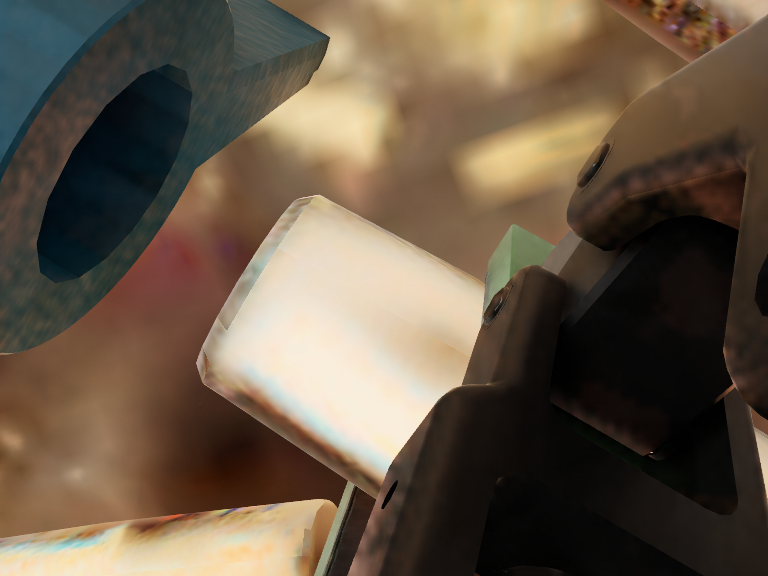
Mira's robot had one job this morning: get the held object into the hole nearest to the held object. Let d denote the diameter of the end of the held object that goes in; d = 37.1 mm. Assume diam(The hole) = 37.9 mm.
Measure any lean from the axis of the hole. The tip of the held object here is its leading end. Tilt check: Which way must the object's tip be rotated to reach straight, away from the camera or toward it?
The tip must be rotated 4° away from the camera.
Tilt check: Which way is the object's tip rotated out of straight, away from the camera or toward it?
The tip is rotated 4° toward the camera.
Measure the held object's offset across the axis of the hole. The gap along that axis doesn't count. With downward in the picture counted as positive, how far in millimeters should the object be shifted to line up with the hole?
-3.7 mm
